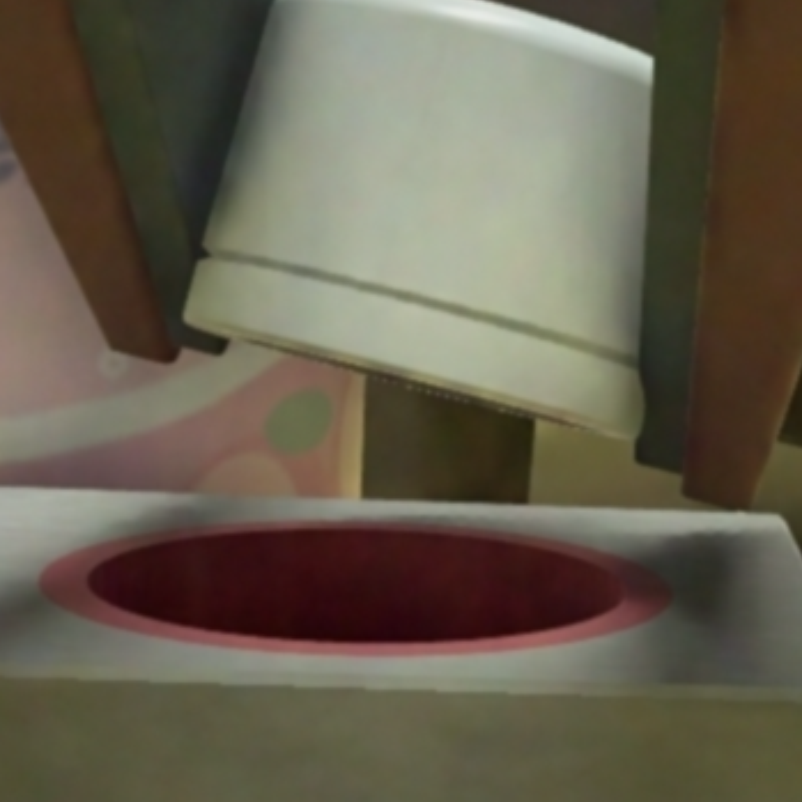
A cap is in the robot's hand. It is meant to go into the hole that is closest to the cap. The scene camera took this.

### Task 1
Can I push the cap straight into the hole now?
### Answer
Not yet. Tilt the cap's top 13° left and 9° to the near side, pivoting on its leading end. Move the cap 2.6 mm left. Then guide it straight in.
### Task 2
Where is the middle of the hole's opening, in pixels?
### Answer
(359, 580)
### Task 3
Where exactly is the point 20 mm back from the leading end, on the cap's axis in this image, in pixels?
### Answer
(500, 41)
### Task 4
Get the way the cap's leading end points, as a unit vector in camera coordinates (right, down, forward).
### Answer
[-0.25, 0.97, -0.02]
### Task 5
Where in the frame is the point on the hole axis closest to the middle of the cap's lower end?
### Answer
(365, 380)
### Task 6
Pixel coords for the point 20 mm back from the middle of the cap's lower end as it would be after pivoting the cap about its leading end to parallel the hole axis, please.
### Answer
(422, 24)
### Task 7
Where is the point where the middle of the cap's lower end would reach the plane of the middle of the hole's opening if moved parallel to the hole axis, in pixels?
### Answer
(405, 584)
